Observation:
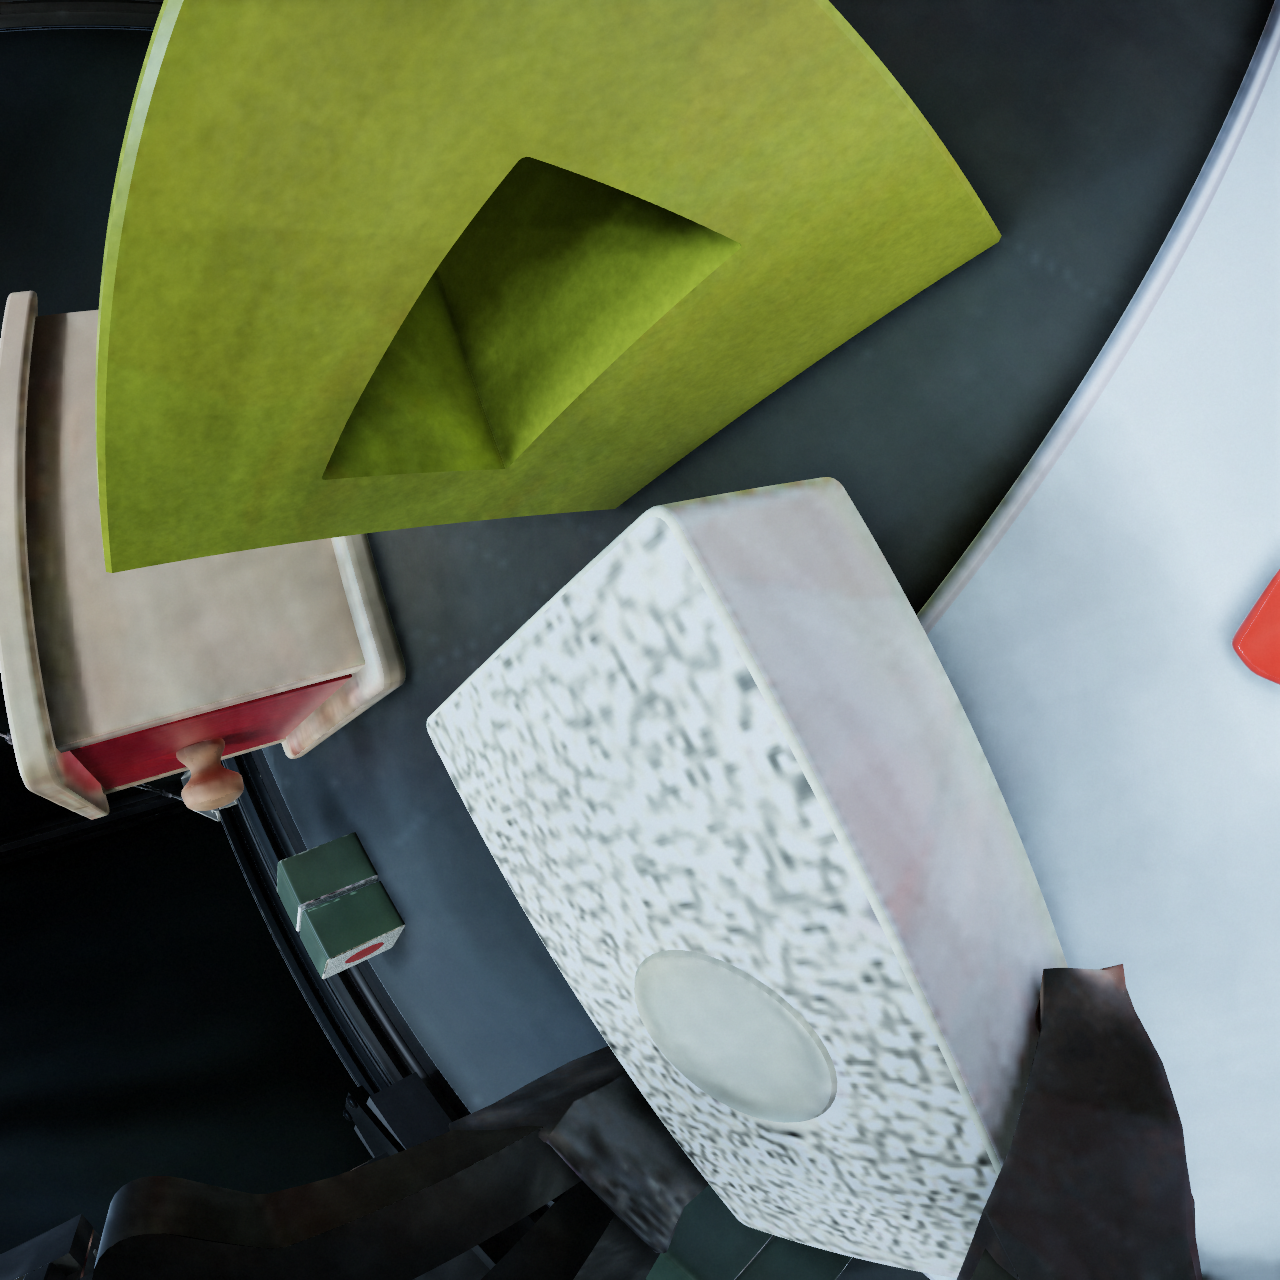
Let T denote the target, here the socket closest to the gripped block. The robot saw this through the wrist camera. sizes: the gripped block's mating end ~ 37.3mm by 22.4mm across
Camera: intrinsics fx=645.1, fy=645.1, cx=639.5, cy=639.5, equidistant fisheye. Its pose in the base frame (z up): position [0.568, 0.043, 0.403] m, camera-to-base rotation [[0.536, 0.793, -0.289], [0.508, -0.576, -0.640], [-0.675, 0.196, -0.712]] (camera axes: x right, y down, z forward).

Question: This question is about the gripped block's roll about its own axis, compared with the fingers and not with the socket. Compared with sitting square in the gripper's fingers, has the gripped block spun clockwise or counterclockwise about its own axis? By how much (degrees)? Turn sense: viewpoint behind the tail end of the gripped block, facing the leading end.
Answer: 0 degrees

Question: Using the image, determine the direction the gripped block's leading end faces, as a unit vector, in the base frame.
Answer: [-0.98, 0.19, 0.08]

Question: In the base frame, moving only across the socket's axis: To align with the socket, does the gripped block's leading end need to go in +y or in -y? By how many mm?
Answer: 2.4 mm +y

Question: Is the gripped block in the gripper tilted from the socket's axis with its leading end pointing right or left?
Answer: left

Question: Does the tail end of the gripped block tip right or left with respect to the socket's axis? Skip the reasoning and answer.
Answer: right

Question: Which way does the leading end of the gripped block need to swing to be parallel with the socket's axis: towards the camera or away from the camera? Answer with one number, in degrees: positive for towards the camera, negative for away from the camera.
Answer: 0

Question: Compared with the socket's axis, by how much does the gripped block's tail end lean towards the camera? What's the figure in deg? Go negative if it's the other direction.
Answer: 0

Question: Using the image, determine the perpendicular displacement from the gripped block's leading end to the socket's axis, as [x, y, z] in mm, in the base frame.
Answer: [0.7, 2.4, 2.5]

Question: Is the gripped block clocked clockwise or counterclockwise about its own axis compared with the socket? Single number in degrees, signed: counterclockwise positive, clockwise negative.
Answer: 1

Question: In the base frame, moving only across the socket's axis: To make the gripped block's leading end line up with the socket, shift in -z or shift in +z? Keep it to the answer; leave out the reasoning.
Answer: +z

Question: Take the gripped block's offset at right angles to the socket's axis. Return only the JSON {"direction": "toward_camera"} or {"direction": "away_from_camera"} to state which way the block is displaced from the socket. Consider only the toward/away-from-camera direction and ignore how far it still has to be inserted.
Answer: {"direction": "away_from_camera"}

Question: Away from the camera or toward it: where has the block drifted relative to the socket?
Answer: Away from it

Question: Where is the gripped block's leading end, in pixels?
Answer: (607, 605)

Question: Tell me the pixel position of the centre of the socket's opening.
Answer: (508, 359)

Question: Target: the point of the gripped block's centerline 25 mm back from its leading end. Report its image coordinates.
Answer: (754, 868)

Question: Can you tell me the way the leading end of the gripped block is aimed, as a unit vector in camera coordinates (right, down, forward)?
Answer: [-0.48, -0.87, 0.11]

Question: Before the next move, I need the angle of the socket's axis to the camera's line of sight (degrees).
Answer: 57

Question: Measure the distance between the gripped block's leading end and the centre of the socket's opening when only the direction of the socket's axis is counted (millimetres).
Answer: 23.1

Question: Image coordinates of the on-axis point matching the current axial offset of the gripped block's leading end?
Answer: (603, 598)

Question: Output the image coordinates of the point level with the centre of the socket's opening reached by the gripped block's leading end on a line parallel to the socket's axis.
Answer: (516, 377)
